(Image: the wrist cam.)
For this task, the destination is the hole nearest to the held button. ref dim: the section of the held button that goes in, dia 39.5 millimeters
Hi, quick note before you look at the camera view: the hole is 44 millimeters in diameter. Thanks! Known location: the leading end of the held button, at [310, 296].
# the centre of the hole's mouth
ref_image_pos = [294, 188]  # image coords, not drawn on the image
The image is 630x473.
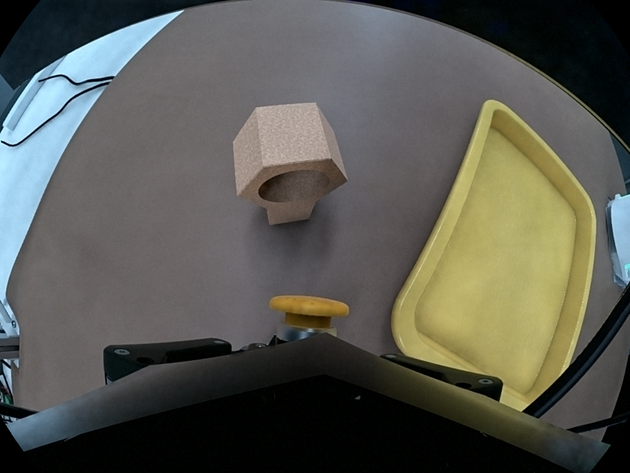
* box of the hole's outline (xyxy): [258, 169, 329, 202]
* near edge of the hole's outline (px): [291, 171]
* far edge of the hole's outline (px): [296, 200]
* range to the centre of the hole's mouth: 15.3 cm
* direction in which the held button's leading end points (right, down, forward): [0.09, -0.97, 0.22]
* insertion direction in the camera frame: [-0.20, -0.96, 0.22]
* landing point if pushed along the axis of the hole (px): [287, 179]

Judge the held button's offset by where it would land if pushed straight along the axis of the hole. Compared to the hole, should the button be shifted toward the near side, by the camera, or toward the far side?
Toward the far side, 13.6 mm.

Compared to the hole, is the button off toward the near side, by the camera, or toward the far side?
Toward the near side, 13.6 mm.

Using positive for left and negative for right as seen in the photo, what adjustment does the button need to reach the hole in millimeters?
-2.7 mm

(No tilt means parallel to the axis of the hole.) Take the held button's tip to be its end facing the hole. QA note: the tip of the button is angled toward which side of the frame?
Right

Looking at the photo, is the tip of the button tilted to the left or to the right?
To the right.
